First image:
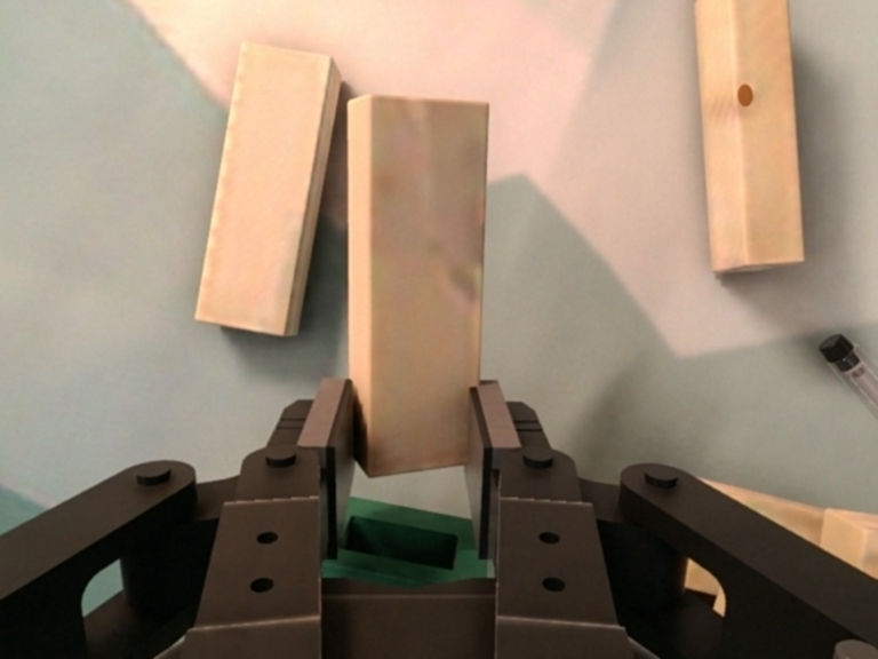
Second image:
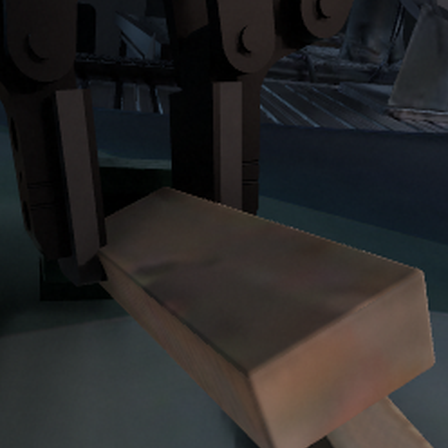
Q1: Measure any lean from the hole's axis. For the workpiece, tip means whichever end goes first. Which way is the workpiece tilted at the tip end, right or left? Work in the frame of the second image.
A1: Left

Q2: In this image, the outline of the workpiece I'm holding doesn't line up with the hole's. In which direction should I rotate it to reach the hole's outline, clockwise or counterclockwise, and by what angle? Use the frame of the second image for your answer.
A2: Clockwise, 27°.

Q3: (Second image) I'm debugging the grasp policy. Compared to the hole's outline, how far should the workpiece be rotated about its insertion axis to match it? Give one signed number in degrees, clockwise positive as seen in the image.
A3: 27°

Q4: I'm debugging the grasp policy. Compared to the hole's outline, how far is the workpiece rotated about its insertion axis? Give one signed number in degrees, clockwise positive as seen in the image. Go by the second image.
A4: -27°

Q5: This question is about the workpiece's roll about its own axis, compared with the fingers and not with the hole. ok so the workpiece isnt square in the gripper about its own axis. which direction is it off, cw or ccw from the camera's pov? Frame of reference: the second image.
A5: ccw

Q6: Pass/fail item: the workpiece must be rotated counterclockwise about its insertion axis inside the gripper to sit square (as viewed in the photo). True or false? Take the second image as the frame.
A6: False
